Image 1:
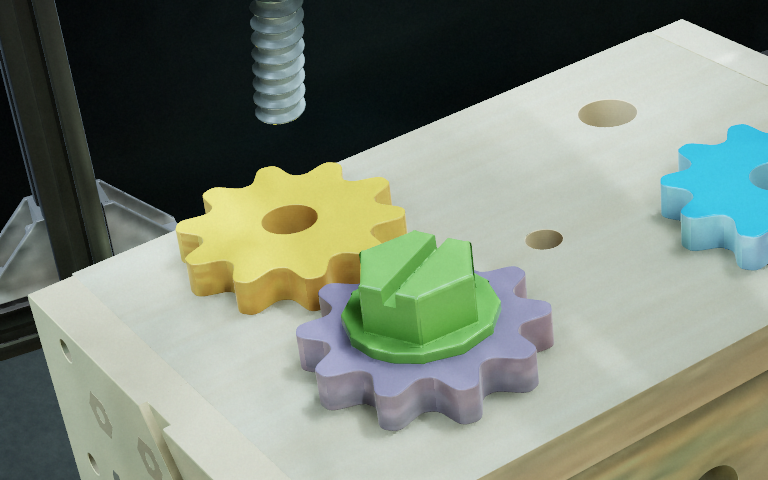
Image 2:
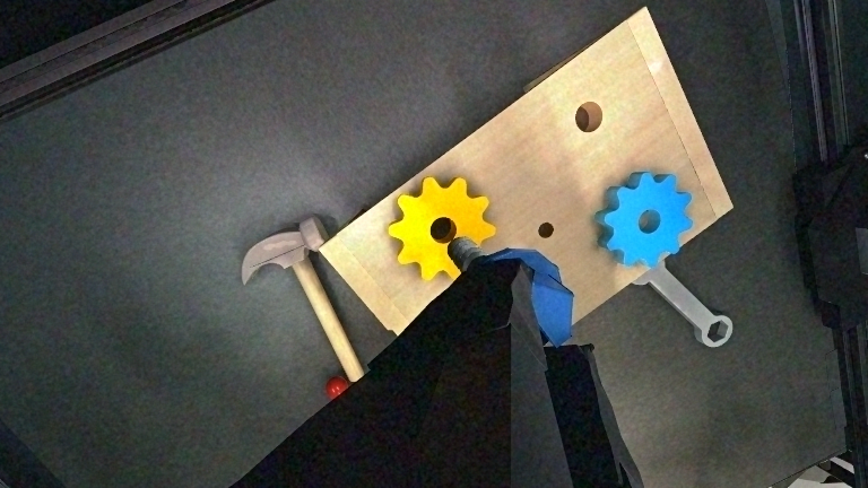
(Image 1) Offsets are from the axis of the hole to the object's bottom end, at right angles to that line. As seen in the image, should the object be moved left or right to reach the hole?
Left
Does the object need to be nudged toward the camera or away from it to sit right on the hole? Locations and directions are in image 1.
Away from it
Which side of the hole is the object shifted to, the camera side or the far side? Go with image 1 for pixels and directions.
The camera side, 3 mm.
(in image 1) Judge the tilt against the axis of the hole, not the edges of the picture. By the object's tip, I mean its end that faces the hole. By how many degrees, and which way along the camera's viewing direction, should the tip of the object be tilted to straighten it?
10° toward the camera
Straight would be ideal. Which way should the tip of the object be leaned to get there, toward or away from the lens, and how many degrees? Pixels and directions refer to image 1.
Toward the lens, 10°
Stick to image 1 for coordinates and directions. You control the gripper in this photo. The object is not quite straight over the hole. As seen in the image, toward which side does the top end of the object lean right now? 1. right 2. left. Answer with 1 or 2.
1
